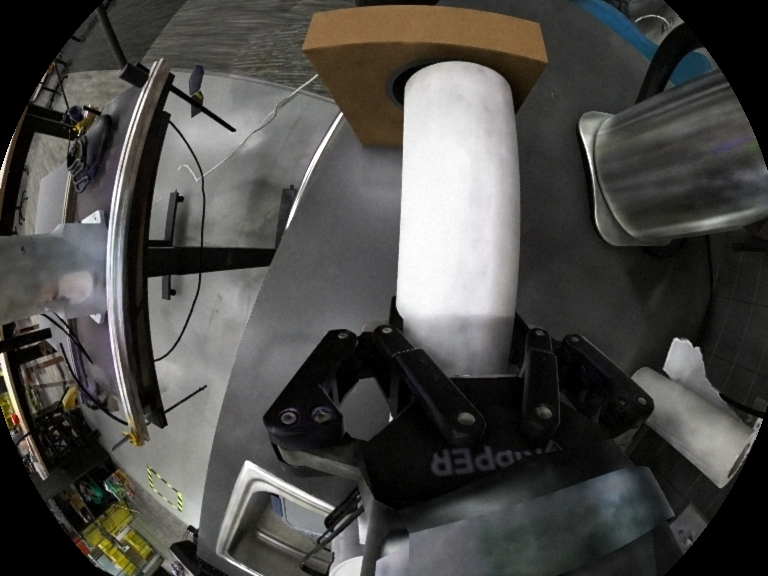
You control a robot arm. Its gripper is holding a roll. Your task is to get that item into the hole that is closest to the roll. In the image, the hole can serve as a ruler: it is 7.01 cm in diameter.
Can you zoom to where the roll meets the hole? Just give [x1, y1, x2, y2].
[180, 0, 650, 470]
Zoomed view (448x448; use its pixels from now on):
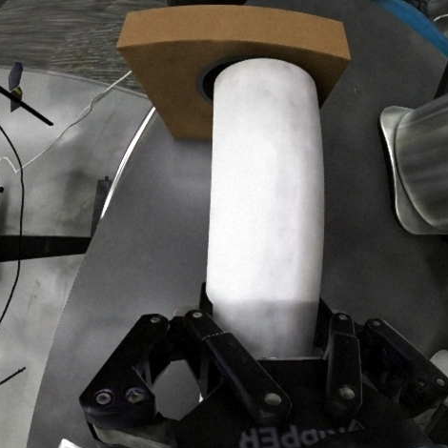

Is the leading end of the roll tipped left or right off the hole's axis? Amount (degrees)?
left, 3 degrees

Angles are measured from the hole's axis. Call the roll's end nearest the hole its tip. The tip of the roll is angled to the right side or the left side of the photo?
It is angled to the left side.

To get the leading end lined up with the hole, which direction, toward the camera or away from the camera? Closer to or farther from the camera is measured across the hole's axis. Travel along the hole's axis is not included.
away

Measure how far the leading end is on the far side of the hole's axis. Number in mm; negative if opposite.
-14

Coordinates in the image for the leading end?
(264, 89)

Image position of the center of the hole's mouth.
(252, 90)

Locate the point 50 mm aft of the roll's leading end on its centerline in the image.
(267, 158)

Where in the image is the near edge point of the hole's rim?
(251, 59)

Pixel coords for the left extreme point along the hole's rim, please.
(202, 89)

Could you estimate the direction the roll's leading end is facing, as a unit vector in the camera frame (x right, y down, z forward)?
[0.04, -0.99, -0.09]

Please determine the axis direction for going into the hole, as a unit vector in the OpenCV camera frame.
[0.10, -0.99, -0.13]

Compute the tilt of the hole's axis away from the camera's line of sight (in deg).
56 degrees

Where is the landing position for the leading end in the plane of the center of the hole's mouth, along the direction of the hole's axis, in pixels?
(265, 80)

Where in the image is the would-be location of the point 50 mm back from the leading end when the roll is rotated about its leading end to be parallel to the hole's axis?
(262, 158)
